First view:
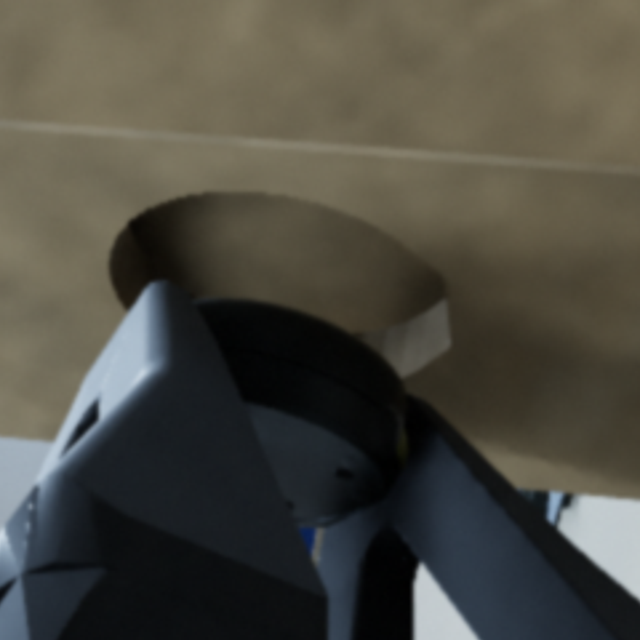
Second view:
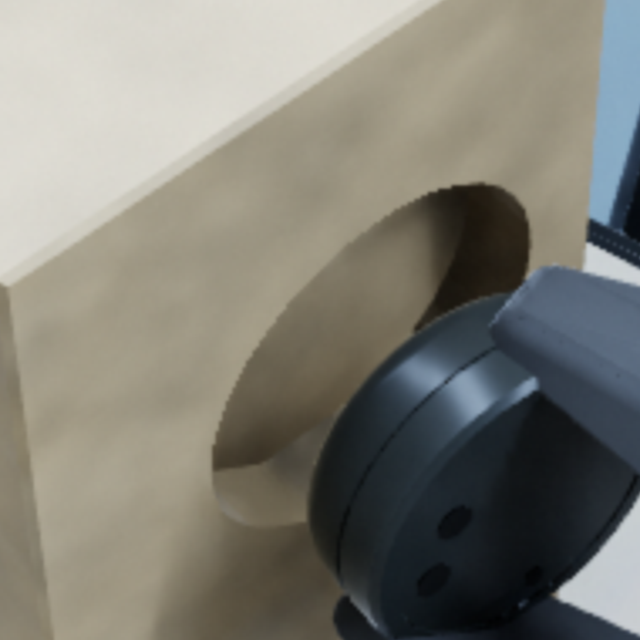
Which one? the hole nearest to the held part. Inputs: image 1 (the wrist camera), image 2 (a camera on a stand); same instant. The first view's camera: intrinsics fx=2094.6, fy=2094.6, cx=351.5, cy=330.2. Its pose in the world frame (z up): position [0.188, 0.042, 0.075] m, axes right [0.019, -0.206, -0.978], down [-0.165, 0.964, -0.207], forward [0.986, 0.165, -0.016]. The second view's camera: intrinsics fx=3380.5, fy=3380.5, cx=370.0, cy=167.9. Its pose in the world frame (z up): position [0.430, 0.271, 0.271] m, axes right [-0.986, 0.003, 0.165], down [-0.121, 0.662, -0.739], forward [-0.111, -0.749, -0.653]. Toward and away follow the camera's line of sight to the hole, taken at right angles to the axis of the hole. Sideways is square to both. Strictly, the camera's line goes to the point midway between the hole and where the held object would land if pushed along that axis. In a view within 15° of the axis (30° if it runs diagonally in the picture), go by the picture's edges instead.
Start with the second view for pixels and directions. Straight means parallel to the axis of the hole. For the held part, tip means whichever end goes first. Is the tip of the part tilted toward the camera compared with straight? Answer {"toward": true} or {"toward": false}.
{"toward": false}
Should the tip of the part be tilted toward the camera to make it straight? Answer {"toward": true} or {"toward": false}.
{"toward": true}
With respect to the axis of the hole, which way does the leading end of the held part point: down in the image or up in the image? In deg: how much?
3.2° up
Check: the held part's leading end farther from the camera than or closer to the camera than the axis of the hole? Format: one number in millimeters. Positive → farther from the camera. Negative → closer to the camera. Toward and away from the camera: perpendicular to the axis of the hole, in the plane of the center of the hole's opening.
0.4
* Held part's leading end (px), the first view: [274, 350]
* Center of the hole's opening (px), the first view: [281, 298]
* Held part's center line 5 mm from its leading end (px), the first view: [262, 394]
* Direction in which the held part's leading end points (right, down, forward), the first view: [0.21, -0.87, 0.45]
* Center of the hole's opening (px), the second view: [375, 360]
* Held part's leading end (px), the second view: [428, 409]
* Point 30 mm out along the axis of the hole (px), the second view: [634, 593]
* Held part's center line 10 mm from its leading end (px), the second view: [504, 488]
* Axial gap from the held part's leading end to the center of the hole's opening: 6.3 mm
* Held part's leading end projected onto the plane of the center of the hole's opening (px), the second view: [376, 363]
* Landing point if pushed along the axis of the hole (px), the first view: [285, 298]
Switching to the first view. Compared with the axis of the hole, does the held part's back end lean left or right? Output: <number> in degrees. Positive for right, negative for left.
-1.8
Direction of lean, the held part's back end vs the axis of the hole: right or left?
Left
